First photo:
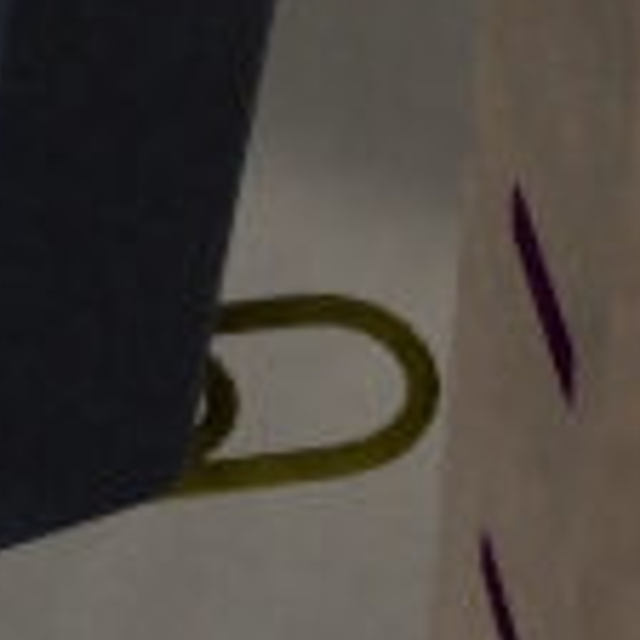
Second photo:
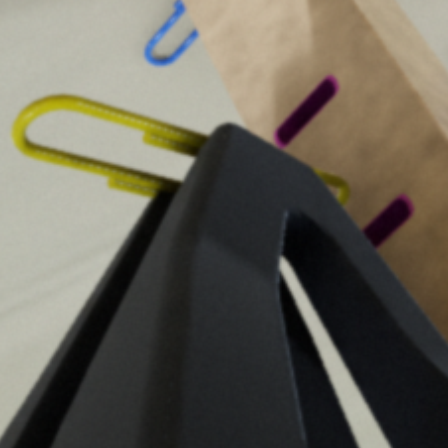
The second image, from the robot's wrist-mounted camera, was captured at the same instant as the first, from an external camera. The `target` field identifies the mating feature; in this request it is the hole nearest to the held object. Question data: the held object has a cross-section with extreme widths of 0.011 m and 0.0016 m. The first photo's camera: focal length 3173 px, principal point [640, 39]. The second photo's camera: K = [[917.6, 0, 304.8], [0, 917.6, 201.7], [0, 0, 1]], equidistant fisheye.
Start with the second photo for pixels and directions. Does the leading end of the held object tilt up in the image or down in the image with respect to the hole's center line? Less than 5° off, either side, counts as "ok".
ok
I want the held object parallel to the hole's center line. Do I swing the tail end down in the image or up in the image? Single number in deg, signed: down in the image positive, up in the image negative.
-1
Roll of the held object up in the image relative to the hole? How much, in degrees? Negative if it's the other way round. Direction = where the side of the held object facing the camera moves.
-4
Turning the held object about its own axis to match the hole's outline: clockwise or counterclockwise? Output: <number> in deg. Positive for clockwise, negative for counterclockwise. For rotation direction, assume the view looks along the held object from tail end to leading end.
-4
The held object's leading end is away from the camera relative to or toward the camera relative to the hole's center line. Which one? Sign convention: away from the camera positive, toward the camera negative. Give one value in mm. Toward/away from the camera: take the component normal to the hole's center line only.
+3.5
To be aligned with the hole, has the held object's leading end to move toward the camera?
yes
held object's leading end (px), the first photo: [437, 370]
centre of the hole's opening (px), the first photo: [542, 290]
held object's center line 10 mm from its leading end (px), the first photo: [223, 395]
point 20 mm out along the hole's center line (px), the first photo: [108, 334]
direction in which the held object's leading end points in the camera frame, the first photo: [0.96, -0.09, 0.26]
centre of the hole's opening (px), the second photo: [375, 233]
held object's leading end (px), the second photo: [337, 209]
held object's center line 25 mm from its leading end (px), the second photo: [200, 173]
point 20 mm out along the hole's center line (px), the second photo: [276, 206]
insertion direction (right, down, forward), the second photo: [0.66, 0.19, 0.73]
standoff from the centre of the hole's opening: 4.9 mm
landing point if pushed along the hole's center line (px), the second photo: [359, 216]
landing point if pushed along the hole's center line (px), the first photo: [539, 359]
